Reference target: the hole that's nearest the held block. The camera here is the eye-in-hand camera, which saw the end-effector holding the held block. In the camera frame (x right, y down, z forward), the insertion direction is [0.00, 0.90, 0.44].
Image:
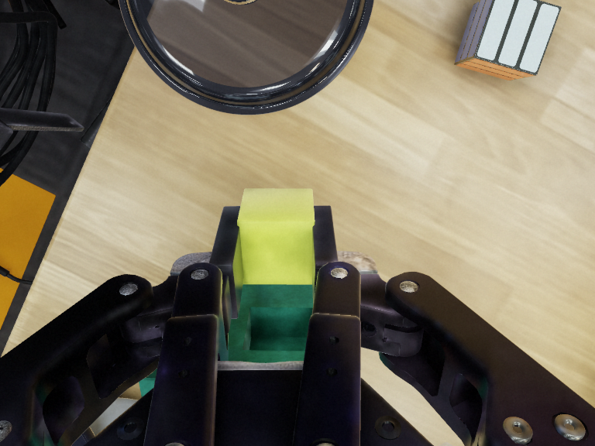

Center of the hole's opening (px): (280, 327)
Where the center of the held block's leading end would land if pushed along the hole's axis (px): (279, 319)

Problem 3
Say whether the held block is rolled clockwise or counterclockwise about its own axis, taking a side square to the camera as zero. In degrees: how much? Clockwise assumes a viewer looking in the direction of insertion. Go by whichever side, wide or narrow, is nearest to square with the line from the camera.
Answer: 3 degrees clockwise
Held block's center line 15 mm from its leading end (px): (277, 230)

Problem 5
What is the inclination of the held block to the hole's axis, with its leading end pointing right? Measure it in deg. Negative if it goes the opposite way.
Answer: 0

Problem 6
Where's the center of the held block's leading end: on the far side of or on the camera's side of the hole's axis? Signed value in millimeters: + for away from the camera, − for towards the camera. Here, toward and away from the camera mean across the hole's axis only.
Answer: 5.0

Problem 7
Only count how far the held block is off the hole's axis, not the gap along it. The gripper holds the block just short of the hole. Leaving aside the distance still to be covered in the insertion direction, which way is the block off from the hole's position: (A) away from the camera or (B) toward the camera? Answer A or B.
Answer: A
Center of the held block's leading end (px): (278, 264)

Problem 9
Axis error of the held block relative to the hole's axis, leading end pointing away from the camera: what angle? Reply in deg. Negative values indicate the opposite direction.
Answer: 3

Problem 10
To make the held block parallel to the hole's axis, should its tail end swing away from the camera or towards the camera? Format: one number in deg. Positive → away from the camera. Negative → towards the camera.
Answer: 3
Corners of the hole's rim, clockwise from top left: (249, 306), (313, 307), (314, 351), (242, 350)
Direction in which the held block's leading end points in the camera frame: [0.00, 0.87, 0.49]
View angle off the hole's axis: 51 degrees
